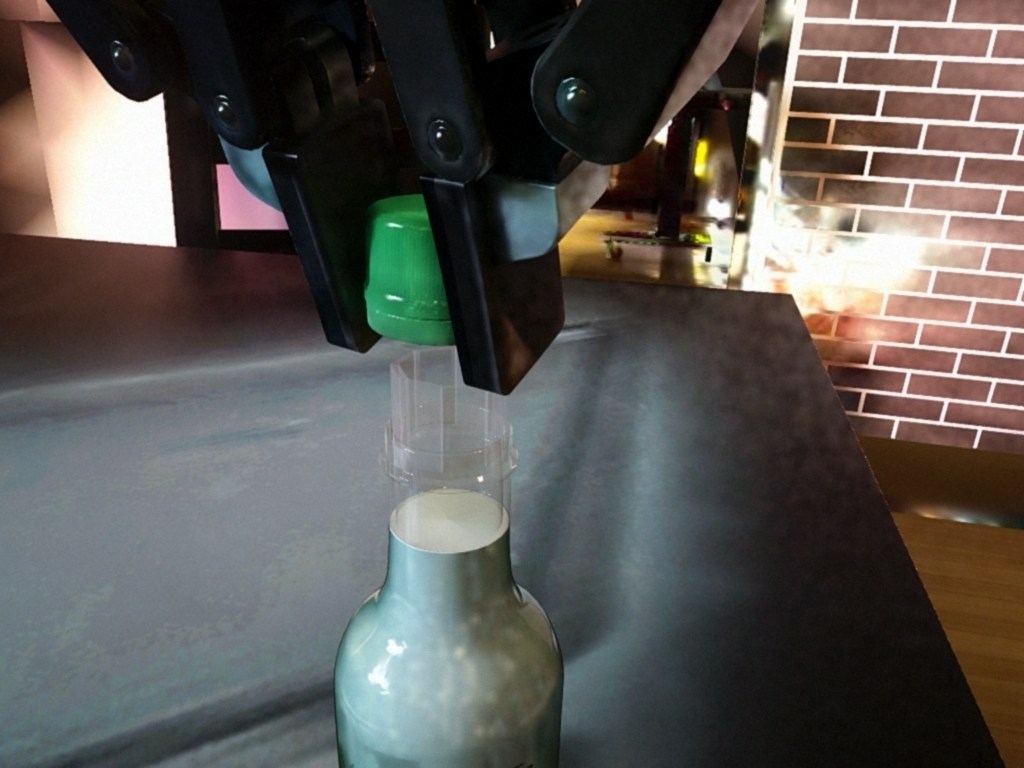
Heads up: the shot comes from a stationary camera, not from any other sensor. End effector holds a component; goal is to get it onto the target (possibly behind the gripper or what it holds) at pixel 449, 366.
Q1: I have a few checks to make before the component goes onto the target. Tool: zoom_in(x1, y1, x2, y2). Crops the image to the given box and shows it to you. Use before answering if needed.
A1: zoom_in(330, 240, 560, 470)
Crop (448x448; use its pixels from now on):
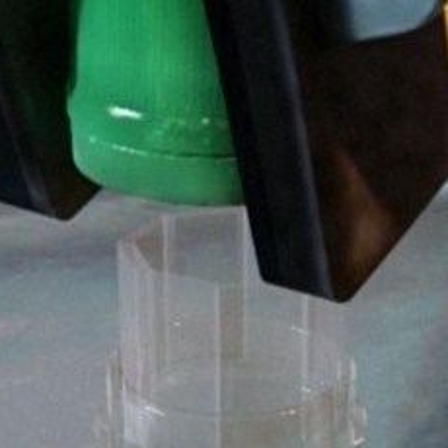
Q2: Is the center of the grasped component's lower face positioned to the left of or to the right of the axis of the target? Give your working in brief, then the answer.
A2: Bottom at (218, 159), target at (232, 245)
Gap along the axis ≈ 8.8 mm
Pushed straight on, it lands at (219, 252)
Its miss has a component of 12.9 px left
Scale that way ≈ 11.08 px/mm
Offset = 12.9 / 11.08 = 1.2 mm
=> Left
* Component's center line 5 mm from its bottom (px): (219, 104)
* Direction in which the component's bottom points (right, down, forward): [-0.04, 0.92, 0.38]
